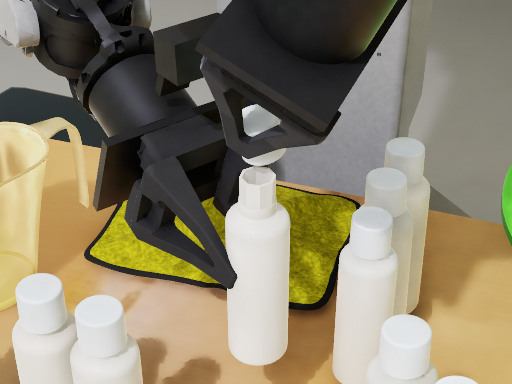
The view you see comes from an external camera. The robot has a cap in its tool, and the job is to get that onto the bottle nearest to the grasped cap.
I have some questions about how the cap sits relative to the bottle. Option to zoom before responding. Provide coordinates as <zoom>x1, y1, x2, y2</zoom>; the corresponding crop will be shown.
<zoom>220, 100, 330, 210</zoom>
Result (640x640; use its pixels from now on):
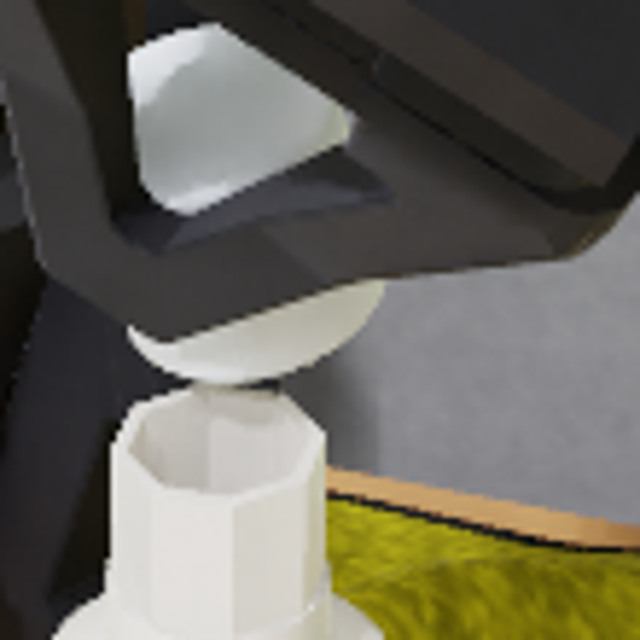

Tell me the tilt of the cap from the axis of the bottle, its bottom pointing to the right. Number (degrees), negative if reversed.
+13

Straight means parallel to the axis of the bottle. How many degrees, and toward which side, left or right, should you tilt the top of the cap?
13 degrees, right

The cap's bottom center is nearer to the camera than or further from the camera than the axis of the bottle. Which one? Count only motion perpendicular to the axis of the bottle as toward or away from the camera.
further

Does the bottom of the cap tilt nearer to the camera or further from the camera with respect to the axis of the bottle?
further
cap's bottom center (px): (257, 291)
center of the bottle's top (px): (218, 442)
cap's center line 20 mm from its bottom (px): (206, 130)
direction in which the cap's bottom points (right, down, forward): [0.23, 0.70, 0.68]
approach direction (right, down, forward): [0.00, 0.81, 0.58]
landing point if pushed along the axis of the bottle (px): (256, 372)
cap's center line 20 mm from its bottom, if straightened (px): (257, 106)
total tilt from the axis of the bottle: 16 deg
